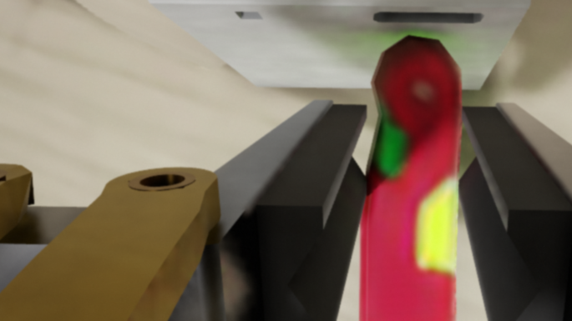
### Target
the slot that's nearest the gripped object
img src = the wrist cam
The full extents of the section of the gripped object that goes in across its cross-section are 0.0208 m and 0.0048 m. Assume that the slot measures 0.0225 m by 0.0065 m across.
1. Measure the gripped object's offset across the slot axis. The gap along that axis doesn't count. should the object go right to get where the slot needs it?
yes
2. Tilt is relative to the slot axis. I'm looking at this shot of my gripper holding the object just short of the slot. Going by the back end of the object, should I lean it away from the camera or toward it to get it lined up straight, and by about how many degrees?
Toward the camera, 13°
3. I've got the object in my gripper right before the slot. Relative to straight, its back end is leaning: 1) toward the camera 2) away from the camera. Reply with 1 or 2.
2
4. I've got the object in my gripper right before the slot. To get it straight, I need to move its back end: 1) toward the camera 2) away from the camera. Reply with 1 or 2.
1
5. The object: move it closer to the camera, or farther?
Closer
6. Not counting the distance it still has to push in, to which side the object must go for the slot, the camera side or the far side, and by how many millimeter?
To the camera side, 10.0 mm.
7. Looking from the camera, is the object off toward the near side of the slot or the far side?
Far side
